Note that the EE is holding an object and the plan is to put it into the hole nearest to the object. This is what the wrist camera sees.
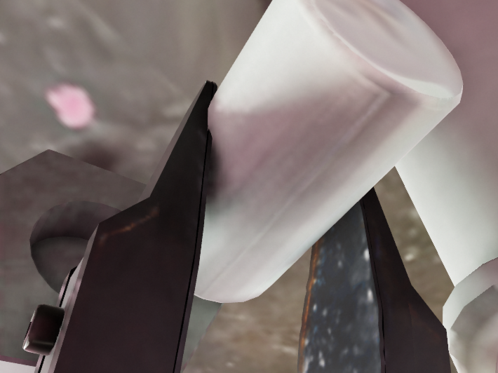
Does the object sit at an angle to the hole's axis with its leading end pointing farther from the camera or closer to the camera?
farther
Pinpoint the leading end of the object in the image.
(212, 239)
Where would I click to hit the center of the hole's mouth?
(103, 253)
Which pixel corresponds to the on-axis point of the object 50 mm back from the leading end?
(375, 35)
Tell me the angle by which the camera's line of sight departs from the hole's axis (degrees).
45°
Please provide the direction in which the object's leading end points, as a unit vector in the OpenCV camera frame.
[-0.50, 0.61, 0.61]
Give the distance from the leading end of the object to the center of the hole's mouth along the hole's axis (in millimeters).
18.3 mm
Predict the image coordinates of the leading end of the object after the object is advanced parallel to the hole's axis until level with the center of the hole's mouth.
(167, 295)
